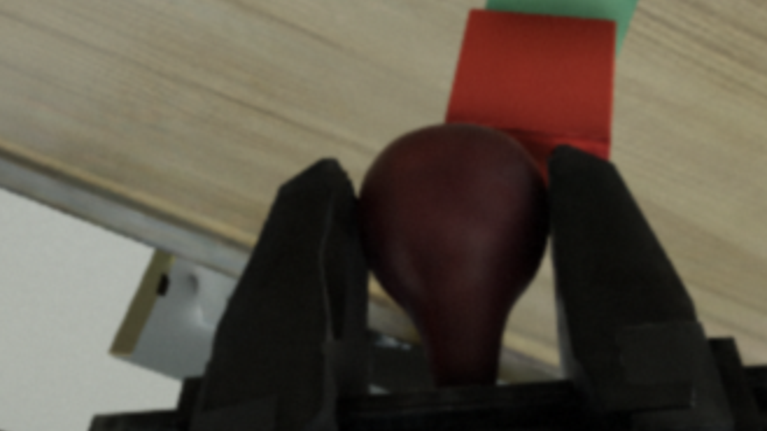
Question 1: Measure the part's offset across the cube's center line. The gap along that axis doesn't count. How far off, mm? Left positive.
14.0 mm
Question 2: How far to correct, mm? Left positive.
-14.0 mm
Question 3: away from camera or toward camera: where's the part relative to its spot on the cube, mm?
toward camera, 6.9 mm
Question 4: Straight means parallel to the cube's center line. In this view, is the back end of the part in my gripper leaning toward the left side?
No
